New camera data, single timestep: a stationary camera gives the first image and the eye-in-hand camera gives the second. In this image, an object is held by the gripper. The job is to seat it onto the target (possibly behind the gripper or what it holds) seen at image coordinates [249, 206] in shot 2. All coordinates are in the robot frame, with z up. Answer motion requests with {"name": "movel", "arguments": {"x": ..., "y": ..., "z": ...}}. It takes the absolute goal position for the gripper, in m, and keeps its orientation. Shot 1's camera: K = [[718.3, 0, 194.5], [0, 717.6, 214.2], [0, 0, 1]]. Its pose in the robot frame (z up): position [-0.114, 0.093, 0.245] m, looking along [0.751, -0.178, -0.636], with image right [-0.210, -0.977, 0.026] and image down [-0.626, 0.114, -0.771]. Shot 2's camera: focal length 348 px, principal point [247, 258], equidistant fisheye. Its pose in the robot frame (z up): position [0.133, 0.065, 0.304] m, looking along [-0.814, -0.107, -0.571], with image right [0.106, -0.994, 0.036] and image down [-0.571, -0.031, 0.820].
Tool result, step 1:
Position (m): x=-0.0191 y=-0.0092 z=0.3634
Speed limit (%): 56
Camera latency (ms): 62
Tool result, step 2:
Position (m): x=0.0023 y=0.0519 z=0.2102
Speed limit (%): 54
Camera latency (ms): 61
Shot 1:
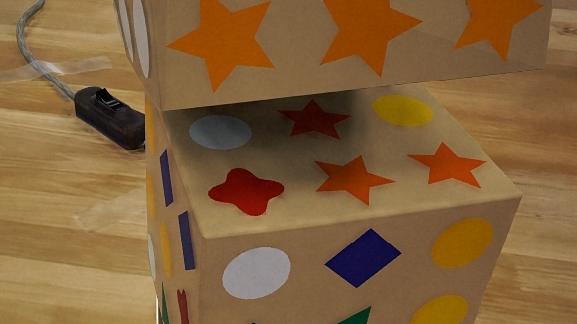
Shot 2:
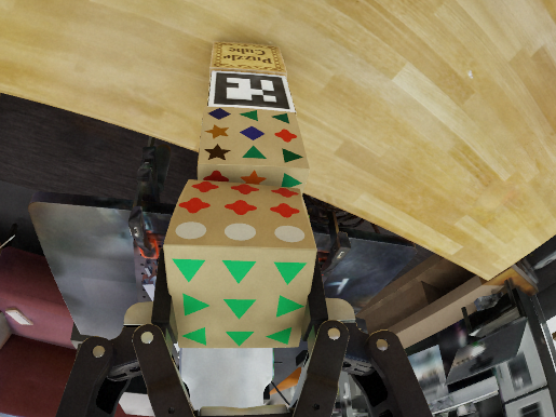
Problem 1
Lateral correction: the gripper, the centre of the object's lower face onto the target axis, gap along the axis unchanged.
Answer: {"name": "movel", "arguments": {"x": 0.0064, "y": 0.0460, "z": 0.2102}}
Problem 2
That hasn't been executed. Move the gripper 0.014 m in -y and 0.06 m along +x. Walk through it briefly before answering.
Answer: Now at x=0.0023 y=0.0519 z=0.2102
Move by x=0.0600 y=-0.0140 z=0.0000
x: 0.0023 + 0.0600 = 0.0623
y: 0.0519 - 0.0140 = 0.0379
z: 0.2102 + 0.0000 = 0.2102
So: {"name": "movel", "arguments": {"x": 0.0623, "y": 0.0379, "z": 0.2102}}
